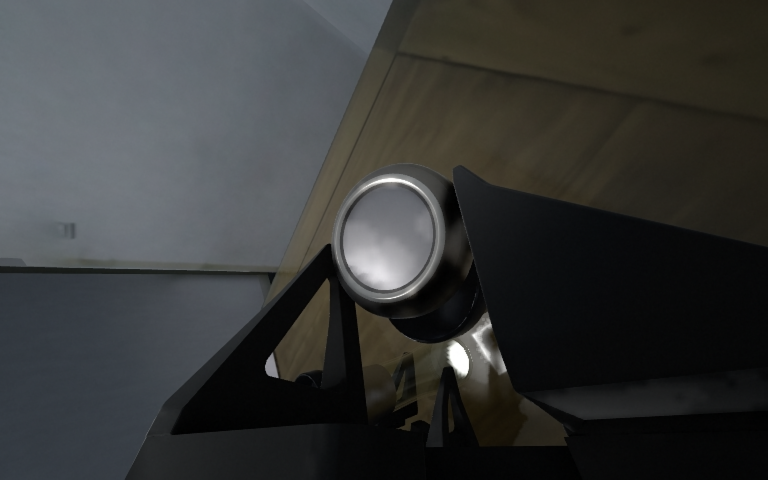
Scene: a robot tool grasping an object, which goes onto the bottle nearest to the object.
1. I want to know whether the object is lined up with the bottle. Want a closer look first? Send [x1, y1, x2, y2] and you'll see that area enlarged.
[210, 130, 560, 480]
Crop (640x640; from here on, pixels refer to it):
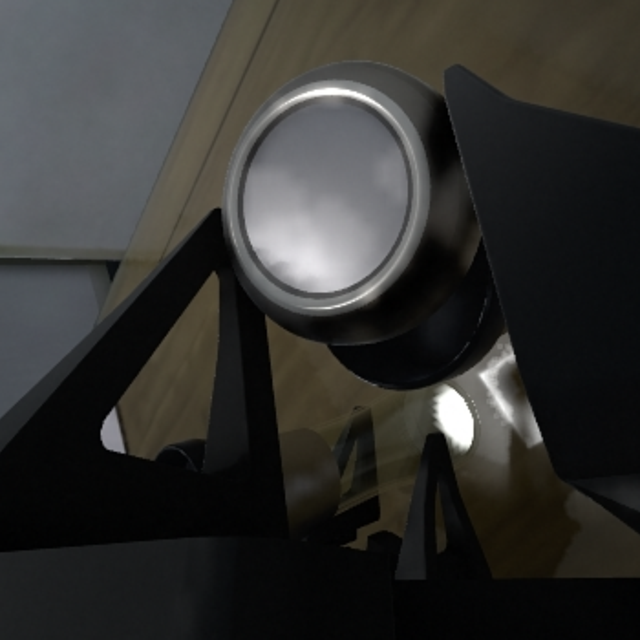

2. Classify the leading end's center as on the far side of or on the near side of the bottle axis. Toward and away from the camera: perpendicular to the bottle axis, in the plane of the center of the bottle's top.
Far side

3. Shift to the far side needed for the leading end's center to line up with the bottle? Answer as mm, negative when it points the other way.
-1

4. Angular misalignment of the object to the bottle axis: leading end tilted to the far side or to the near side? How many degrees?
Far side, 15 degrees

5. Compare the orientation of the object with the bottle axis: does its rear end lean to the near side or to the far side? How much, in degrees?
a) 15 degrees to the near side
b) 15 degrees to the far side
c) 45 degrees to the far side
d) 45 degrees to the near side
a

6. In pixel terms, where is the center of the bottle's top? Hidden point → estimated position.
(380, 265)

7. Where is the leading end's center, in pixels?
(343, 201)

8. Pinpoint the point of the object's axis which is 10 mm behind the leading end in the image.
(321, 196)

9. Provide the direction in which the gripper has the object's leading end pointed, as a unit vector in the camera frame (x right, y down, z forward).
[0.52, 0.12, 0.84]

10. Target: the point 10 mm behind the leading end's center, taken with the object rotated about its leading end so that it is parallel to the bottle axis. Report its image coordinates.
(312, 196)

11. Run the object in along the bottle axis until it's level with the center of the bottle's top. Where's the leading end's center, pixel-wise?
(381, 208)
